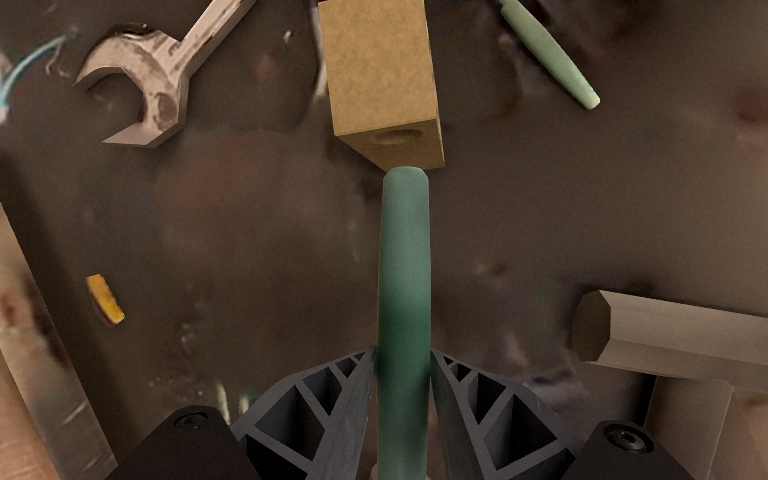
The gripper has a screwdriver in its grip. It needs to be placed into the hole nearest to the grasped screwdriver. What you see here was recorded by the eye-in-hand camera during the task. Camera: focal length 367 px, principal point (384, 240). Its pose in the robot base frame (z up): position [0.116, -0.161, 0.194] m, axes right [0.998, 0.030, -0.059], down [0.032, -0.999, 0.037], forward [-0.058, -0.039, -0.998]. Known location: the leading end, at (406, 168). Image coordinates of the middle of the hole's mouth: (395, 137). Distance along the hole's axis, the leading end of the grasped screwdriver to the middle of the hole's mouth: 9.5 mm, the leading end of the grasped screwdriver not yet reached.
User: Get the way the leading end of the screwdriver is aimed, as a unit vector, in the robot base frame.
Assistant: [-0.01, 0.99, -0.13]
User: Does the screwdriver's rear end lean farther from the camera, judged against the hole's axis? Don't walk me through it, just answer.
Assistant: no
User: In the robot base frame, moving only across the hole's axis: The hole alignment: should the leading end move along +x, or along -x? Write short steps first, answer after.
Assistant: Move right ≈ -2.0 mm, along [0.99, 0.15, 0.01]
Move farther from the camera ≈ -1.6 mm, along [0.01, 0.00, -1.00]
x: -2.0 × 0.99 + -1.6 × 0.01 = -2.0 mm
=> -x
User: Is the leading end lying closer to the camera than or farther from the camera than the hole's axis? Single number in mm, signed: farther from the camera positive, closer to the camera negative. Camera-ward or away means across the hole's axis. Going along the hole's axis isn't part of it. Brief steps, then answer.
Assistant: Leading end at (406, 168), hole at (395, 137)
Gap along the axis ≈ 9.5 mm
Pushed straight in, it lands at (402, 137)
Its miss has a component of 1.3 px farther from the camera
Scale that way ≈ 0.78 px/mm
Offset = 1.3 / 0.78 = 1.7 mm
=> 1.7
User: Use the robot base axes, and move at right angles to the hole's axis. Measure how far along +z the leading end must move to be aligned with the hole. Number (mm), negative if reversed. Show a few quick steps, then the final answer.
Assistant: Move right ≈ -2.0 mm, along [0.99, 0.15, 0.01]
Move farther from the camera ≈ -1.6 mm, along [0.01, 0.00, -1.00]
z: -2.0 × 0.01 + -1.6 × -1.0 = 1.6 mm
=> 1.6
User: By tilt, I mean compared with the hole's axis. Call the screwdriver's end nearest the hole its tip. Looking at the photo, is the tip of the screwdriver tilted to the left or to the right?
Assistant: To the right.
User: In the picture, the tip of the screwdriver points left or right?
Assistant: right
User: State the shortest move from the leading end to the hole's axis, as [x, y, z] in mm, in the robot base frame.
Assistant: [-2.0, -0.3, 1.6]
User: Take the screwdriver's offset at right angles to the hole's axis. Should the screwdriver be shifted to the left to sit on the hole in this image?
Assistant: Yes
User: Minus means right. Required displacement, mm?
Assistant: 2.0 mm
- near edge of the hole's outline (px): (394, 130)
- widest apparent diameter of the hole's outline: 55 px
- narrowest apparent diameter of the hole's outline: 13 px
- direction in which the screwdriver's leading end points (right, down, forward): [0.02, -1.00, 0.09]
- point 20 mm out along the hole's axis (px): (403, 201)
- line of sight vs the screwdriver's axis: 74 degrees
